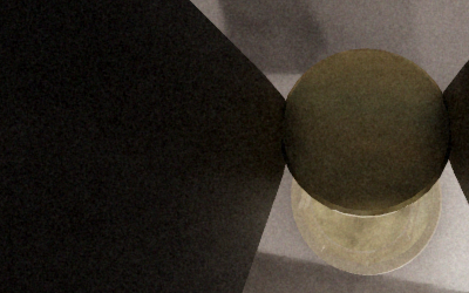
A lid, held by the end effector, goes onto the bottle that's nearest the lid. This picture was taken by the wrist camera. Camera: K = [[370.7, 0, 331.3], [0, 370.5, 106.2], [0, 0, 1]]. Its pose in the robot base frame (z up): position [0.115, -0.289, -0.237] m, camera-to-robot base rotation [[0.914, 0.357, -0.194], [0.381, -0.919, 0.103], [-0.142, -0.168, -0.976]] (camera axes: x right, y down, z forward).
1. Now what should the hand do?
Swing the lid's back end 3 deg left and 9 deg toward the bottom of the picture, pivoting on its leading end. Shift the lid 2.0 mm left and 15.6 mm toward the bottom of the picture. Then slide it straight on.
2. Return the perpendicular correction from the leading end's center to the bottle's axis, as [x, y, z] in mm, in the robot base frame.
[4.1, -15.1, 0.0]
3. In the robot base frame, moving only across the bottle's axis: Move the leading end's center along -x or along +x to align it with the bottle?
+x
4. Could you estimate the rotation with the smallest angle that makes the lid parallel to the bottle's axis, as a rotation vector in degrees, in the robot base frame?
[9, 0, 0]
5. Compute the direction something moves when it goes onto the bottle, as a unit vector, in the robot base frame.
[0.00, 0.00, -1.00]
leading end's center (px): (364, 136)
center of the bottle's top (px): (359, 201)
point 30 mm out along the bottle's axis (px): (347, 214)
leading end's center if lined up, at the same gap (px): (356, 203)
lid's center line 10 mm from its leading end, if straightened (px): (361, 132)
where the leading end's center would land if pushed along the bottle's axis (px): (366, 139)
